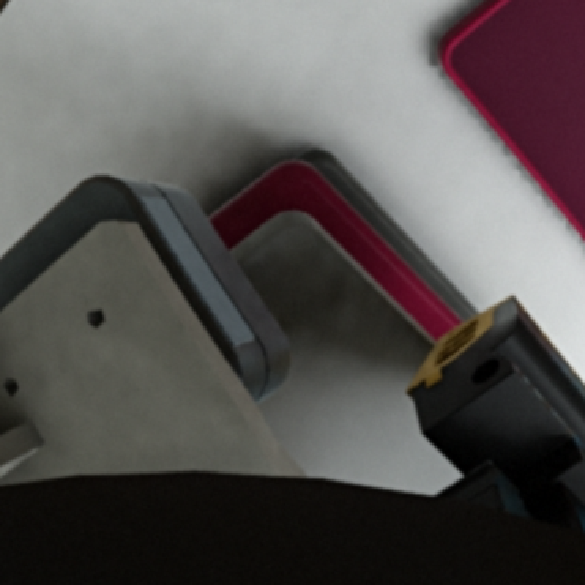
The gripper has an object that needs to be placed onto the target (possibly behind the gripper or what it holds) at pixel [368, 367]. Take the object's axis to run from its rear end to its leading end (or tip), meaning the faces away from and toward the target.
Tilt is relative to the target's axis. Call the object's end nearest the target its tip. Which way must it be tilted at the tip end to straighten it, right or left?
right

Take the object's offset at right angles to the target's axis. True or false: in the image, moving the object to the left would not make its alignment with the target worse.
False

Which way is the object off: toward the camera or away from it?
Toward the camera, 16.8 mm.

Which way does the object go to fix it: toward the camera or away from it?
Away from the camera, 16.8 mm.

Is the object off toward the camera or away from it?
toward
